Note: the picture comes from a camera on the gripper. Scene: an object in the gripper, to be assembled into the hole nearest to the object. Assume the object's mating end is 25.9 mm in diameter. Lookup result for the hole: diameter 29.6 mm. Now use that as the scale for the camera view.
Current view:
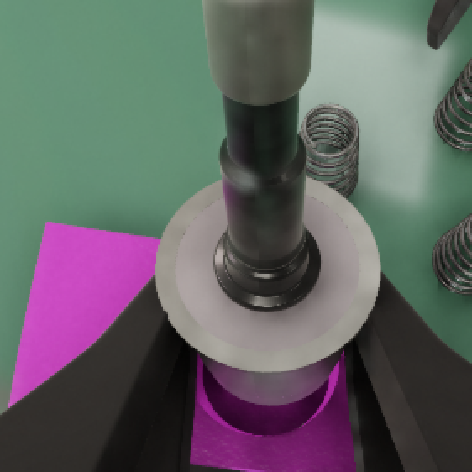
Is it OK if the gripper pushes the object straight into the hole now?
No. Swing the object's rear end 11° toward the bottom of the picture, pivoting on its leading end. Shift the object 1.8 mm left and 2.6 mm toward the bottom of the picture. Then slide it straight in.

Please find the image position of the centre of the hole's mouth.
x=262, y=361

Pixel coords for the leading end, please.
x=271, y=341

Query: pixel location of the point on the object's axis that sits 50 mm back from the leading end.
x=264, y=196

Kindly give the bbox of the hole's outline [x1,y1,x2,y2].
[186, 288, 339, 436]

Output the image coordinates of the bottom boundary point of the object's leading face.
x=269, y=406

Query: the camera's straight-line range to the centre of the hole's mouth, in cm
12.8 cm

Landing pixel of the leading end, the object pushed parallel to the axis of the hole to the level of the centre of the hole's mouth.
x=271, y=348

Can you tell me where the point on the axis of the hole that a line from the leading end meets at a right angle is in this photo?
x=260, y=355
